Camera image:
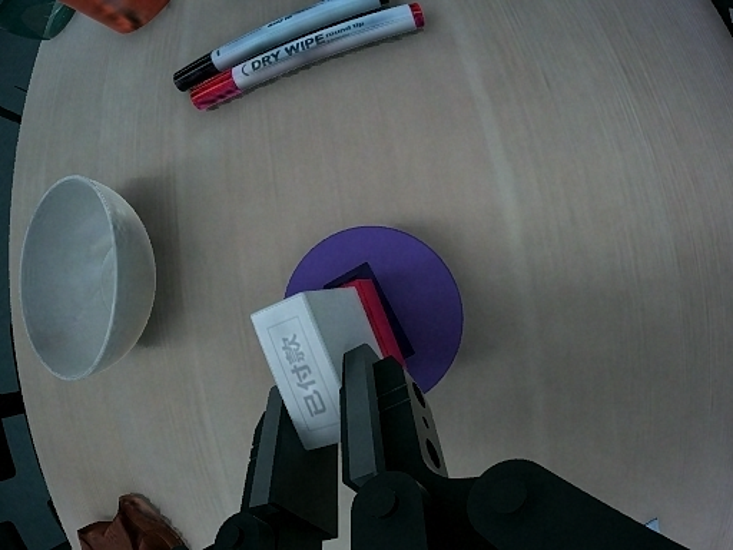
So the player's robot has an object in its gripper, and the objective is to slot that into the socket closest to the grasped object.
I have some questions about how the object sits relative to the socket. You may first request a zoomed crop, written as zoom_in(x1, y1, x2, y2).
zoom_in(250, 250, 510, 510)
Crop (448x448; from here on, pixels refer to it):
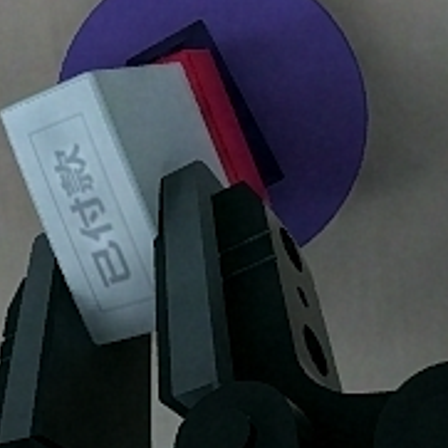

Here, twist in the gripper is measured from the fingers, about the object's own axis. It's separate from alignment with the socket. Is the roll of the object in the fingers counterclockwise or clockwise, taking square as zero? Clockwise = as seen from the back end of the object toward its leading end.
Clockwise

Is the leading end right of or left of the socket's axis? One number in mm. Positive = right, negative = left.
0.8

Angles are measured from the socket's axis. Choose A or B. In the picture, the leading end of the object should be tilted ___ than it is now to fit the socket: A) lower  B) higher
A

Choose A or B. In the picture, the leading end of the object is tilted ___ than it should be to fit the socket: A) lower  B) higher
B

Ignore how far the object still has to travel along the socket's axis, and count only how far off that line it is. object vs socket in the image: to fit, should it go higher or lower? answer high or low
high

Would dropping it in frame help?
No

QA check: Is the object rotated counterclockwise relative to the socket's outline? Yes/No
No
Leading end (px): (203, 142)
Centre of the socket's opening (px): (202, 119)
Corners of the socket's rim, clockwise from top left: (123, 61), (201, 17), (285, 178), (203, 218)
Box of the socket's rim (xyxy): [123, 17, 285, 218]
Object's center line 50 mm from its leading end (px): (131, 190)
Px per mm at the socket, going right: 4.3
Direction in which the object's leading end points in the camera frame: [0.22, 0.00, 0.98]

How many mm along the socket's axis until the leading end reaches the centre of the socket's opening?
Hard to tell from nearly end-on: probably 0 to 11 mm. A side view would settle it.
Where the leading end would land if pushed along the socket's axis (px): (206, 140)
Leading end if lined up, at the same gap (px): (199, 120)
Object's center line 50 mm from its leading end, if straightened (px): (128, 180)
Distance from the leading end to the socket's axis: 5.0 mm
